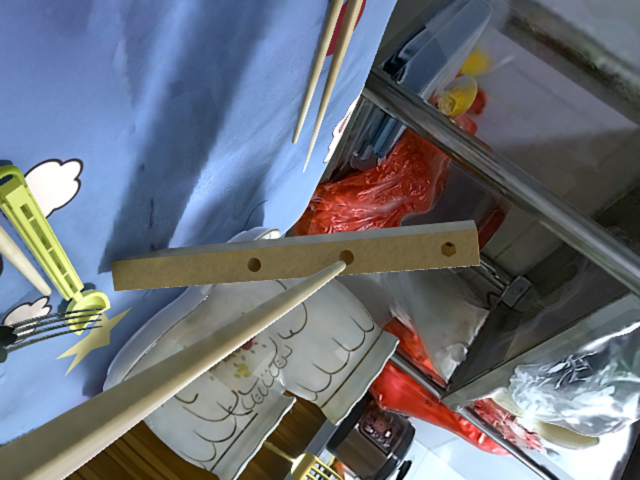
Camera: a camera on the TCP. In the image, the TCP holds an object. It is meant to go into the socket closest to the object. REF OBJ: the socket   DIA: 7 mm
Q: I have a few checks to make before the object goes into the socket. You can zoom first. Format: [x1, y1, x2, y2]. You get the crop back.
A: [300, 210, 400, 310]
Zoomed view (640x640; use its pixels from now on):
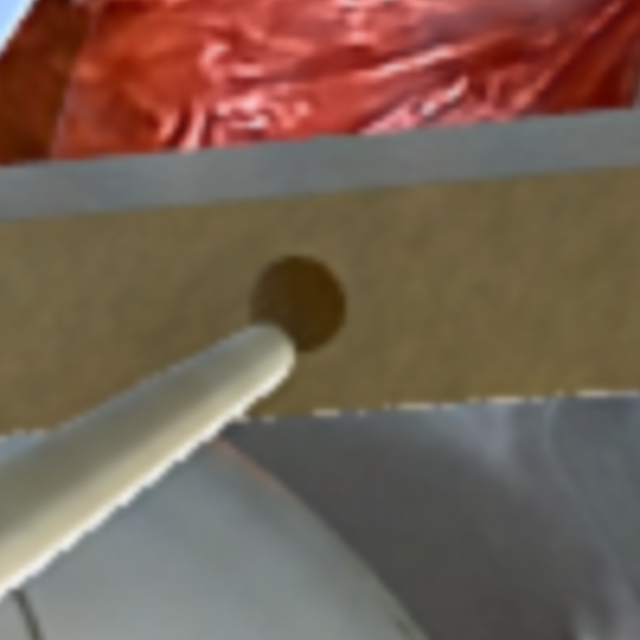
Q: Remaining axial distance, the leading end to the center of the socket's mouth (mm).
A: Unclear when looking along the axis: probably 16 to 42 mm. A look from the side would settle it.
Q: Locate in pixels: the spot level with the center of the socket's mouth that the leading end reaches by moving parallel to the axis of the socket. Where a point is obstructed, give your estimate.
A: (342, 299)
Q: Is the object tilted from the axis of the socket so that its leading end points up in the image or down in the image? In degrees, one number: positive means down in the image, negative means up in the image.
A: -1
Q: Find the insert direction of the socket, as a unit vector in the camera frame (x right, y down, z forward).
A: [0.25, -0.10, 0.96]
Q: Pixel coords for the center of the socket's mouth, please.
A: (297, 304)
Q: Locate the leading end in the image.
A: (270, 349)
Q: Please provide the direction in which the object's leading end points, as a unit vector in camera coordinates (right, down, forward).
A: [0.31, -0.13, 0.94]
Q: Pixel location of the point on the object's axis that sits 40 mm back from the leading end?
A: (73, 477)
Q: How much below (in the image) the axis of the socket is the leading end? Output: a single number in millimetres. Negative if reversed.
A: -0.5
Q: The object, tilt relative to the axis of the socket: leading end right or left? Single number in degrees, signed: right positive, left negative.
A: 3
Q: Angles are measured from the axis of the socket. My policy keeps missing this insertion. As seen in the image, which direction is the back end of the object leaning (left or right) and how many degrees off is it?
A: Left, 3 degrees
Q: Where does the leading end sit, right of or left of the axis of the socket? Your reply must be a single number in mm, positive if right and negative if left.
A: 3.3
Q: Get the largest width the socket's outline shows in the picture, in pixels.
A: 98 px
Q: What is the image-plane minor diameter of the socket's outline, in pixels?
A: 94 px
